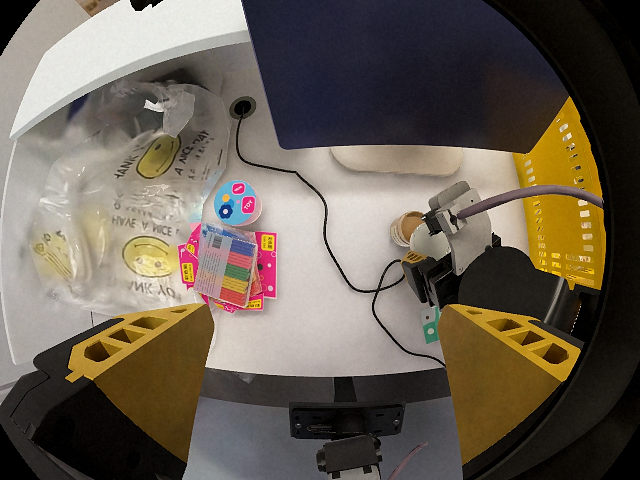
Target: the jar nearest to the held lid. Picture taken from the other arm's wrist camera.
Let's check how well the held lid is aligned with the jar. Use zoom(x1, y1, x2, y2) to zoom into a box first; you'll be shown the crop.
zoom(360, 190, 460, 290)
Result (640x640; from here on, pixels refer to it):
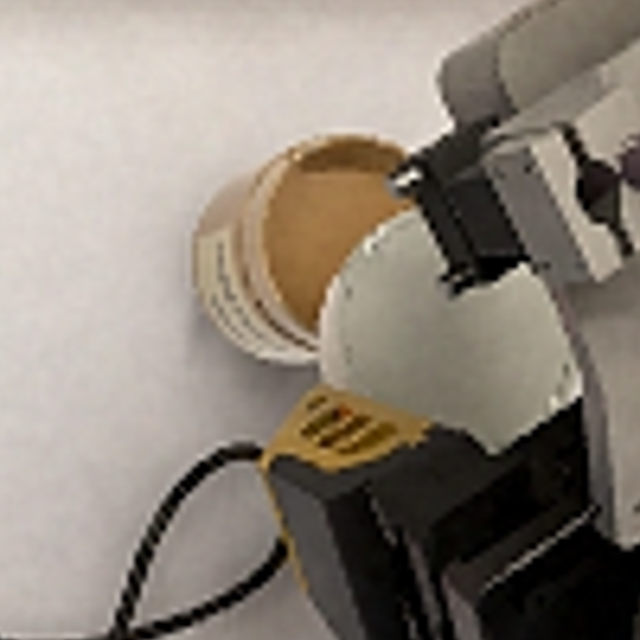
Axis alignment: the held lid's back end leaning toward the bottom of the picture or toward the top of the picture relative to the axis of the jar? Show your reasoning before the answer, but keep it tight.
Leading end at x=440, y=349
10 mm back along its center line: x=453, y=336
If it were straight, that would be at x=459, y=347
The difference has a component of 11.6 px toward the top of the picture
At about 4.9 px/mm, that's 11.6 / 4.9 = 2.4 mm
Its back end leans asin(2.4 / 10) = 14° that way, so its leading end points toward the bottom of the picture
So: up
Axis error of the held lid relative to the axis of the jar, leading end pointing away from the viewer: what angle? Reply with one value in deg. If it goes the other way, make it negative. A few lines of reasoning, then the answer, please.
Leading end at x=440, y=349
10 mm back along its center line: x=453, y=336
If it were straight, that would be at x=459, y=347
The difference has a component of 3.7 px toward the viewer
At about 4.35 px/mm, that's 3.7 / 4.35 = 0.9 mm
Its back end leans asin(0.9 / 10) = 5° that way, so its leading end points away from the viewer
So: 5
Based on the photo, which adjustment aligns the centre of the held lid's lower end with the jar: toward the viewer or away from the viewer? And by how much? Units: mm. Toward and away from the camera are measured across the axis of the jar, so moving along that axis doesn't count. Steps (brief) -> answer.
Leading end at x=440, y=349, jar at x=358, y=240
Gap along the axis ≈ 23.5 mm
Pushed straight on, it lands at x=399, y=352
Its miss has a component of 21.2 px away from the viewer
Scale that way ≈ 4.07 px/mm
Offset = 21.2 / 4.07 = 5.2 mm
So: toward, 5.2 mm
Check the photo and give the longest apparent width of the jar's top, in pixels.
219 px
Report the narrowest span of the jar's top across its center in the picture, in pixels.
197 px
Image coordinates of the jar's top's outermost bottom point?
x=377, y=349
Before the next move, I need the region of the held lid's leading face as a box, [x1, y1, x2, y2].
[317, 226, 559, 476]
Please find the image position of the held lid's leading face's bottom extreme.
x=469, y=474
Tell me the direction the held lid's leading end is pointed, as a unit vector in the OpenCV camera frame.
[0.14, 0.27, 0.95]
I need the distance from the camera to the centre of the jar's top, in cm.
37.1 cm
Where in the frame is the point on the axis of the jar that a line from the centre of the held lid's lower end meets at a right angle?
x=397, y=229
